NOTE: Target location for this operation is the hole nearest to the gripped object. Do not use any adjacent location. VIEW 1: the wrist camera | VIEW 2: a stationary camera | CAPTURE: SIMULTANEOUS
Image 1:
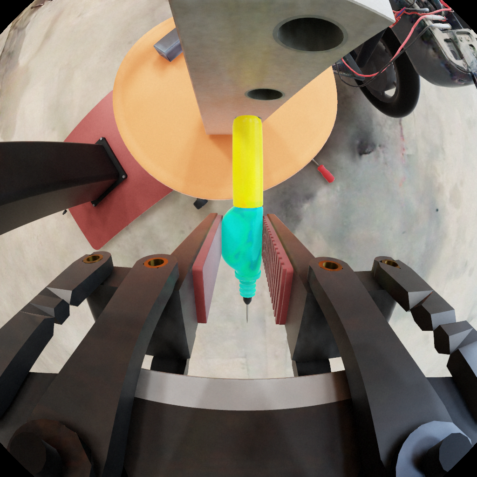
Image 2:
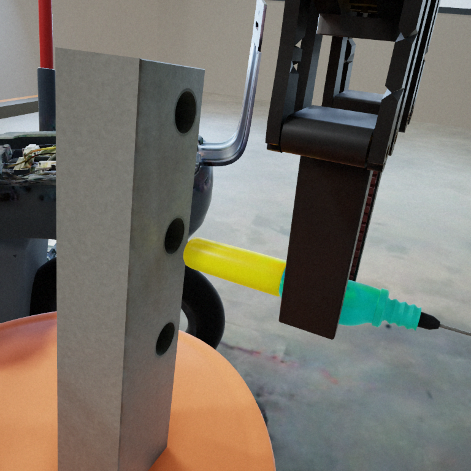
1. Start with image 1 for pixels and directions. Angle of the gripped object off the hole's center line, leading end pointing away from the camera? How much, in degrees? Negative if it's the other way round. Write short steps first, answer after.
If it were straight, the gripped object would be seen about 76° from end-on
It's seen about 77° from end-on
Its back end leans 77 - 76 = 1° further from the camera, so its leading end points nearer to the camera
Answer: -1

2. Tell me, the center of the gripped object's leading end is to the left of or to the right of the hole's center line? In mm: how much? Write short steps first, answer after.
Leading end at [247, 116], hole at [264, 94]
Gap along the axis ≈ 13.0 mm
Pushed straight in, it lands at [247, 94]
Its miss has a component of 17.4 px to the left
Scale that way ≈ 1.87 px/mm
Offset = 17.4 / 1.87 = 9.3 mm
Answer: left, 9.3 mm

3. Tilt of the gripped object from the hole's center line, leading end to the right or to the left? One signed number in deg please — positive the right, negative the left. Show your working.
Leading end at [247, 116]
50 mm back along its center line: [248, 206]
If it were straight, that would be at [246, 207]
The difference has a component of 1.6 px to the right
At about 1.81 px/mm, that's 1.6 / 1.81 = 0.9 mm
Its back end leans asin(0.9 / 50) = 1° that way, so its leading end points to the left
Answer: -1
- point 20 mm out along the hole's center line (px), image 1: [264, 129]
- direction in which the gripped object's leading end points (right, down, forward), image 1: [-0.01, -0.94, -0.33]
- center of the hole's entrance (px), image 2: [174, 236]
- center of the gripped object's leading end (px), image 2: [187, 250]
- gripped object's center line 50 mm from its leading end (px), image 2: [286, 279]
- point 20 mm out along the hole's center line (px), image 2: [209, 246]
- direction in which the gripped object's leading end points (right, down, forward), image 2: [-0.91, -0.25, 0.32]
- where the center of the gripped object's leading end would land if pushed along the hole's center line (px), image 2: [164, 243]
